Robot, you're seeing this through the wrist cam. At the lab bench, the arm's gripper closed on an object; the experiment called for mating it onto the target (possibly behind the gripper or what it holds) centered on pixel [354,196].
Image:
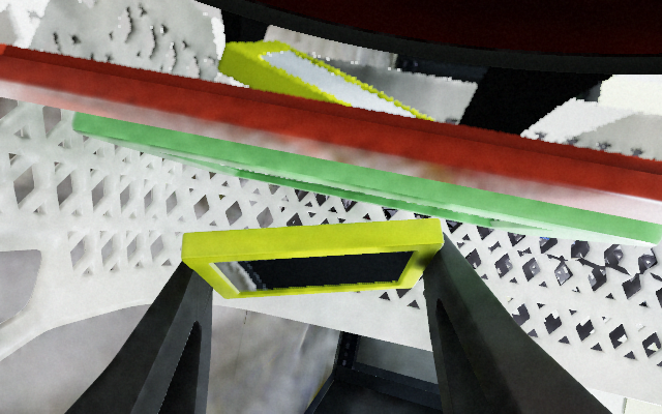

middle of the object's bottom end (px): (315, 253)
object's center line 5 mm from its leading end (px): (316, 272)
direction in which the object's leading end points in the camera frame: [-0.06, -0.92, 0.39]
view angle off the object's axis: 72.8 degrees
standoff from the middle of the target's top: 15.7 mm
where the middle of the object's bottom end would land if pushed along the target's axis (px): (328, 191)
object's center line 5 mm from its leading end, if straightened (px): (311, 272)

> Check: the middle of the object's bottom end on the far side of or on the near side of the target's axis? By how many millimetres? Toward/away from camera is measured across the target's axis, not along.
Can't tell exactly from this view: probably between 18.0 mm to the near side and 3.0 mm to the far side. I'd look again from closer, or from another side.

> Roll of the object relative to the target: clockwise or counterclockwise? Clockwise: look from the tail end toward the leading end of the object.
clockwise

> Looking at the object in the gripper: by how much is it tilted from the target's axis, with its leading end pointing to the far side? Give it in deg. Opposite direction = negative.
22.9

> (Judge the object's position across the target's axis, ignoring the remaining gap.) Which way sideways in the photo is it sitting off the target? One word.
left

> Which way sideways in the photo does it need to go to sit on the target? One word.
right

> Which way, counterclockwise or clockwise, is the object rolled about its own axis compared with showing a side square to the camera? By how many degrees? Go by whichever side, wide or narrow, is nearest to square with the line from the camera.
counterclockwise, 1.4 degrees

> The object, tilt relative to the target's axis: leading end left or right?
left

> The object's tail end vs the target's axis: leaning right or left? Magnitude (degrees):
right, 14.3 degrees
